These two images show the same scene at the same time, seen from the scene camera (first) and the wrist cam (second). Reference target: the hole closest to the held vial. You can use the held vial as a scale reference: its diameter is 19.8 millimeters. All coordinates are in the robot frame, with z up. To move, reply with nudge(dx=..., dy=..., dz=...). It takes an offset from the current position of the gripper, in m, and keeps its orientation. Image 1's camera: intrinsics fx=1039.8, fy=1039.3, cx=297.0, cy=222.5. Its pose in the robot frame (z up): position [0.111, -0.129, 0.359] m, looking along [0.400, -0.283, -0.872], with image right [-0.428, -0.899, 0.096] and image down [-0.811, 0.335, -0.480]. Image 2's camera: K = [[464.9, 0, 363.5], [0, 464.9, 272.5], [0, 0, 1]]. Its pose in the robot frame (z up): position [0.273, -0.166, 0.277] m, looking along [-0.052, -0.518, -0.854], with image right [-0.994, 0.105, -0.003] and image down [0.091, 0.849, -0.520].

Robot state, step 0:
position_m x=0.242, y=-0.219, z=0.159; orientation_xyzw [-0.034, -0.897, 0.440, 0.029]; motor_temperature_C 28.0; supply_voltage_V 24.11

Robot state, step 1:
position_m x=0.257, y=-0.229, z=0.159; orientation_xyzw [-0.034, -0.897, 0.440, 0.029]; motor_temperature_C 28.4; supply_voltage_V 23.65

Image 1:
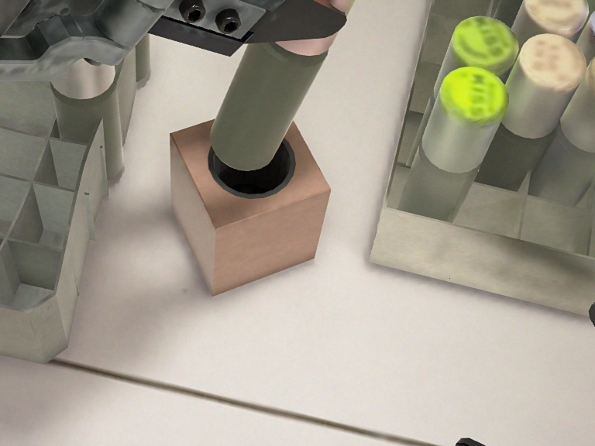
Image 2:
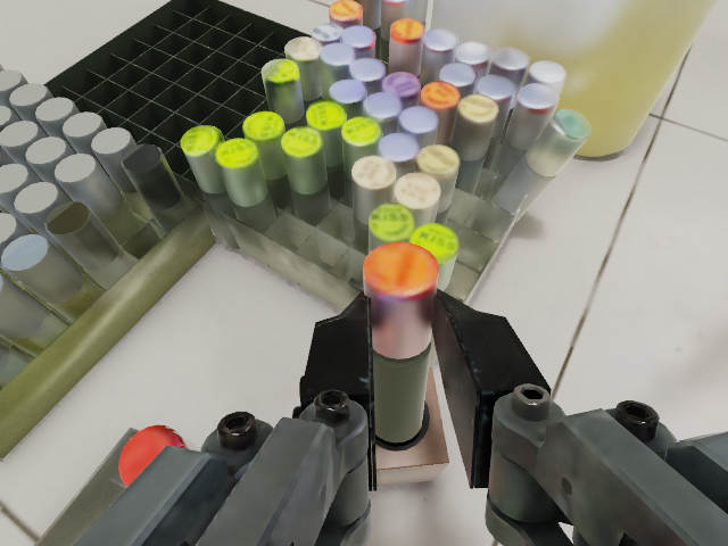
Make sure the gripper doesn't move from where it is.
nudge(dx=0.000, dy=0.000, dz=0.000)
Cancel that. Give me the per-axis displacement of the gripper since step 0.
x=0.015, y=-0.010, z=0.000
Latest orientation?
[-0.034, -0.897, 0.440, 0.029]
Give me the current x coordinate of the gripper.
0.257
